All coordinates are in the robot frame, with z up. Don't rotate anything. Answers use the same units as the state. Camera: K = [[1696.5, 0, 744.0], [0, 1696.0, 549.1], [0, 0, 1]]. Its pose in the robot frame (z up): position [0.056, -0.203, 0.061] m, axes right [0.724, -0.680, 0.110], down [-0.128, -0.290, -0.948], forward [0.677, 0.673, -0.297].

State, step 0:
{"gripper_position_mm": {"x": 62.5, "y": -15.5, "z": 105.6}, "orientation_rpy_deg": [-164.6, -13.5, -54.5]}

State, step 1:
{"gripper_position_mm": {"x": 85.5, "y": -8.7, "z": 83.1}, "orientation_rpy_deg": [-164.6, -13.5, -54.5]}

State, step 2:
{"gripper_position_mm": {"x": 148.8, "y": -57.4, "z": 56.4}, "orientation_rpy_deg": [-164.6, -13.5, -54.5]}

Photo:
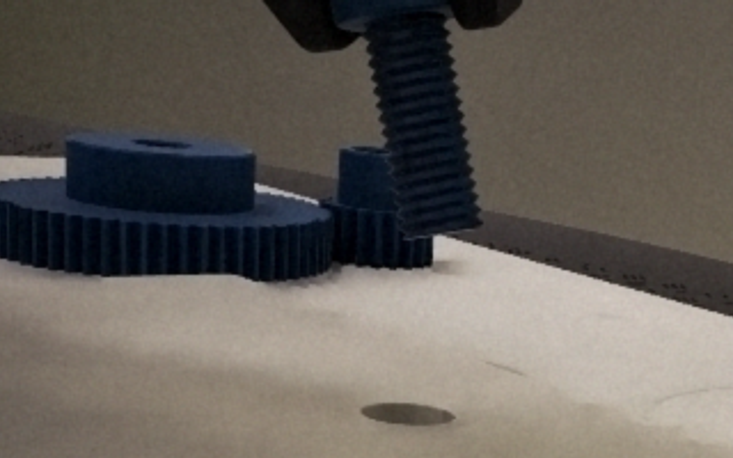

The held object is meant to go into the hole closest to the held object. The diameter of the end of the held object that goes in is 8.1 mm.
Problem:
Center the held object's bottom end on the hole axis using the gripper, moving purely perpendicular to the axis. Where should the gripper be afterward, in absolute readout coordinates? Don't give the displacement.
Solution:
{"x": 146.7, "y": -56.1, "z": 56.4}

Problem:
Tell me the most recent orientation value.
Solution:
[-164.6, -13.5, -54.5]
